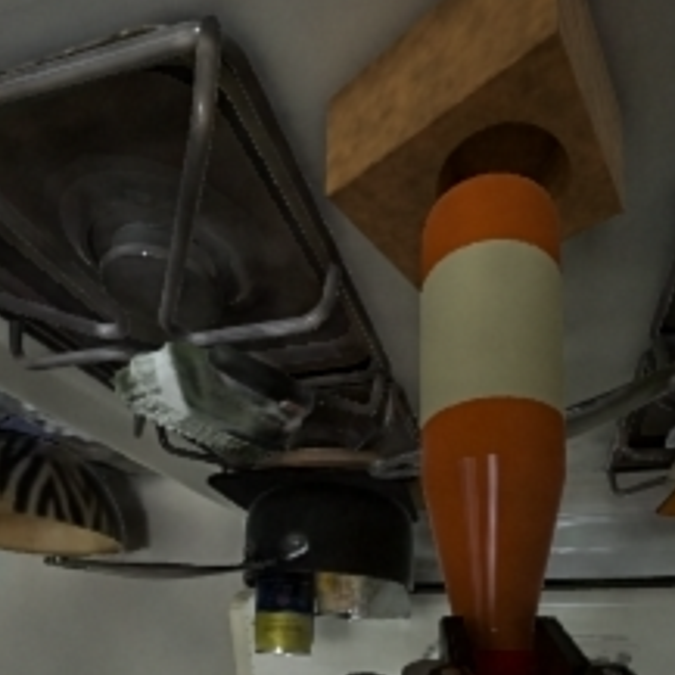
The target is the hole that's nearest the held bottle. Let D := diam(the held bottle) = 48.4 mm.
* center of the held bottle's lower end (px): (489, 231)
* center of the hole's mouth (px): (502, 191)
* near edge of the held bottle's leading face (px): (488, 169)
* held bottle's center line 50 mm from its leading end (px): (491, 365)
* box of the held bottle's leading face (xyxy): [425, 169, 555, 280]
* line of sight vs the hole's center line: 46 deg
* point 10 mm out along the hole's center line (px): (502, 216)
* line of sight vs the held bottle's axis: 47 deg
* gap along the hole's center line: 2.37 cm
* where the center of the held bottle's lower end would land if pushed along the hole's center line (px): (489, 169)
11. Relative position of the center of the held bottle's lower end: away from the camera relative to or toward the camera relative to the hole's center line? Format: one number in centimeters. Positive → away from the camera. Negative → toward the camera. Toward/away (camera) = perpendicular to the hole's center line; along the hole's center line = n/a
-0.93
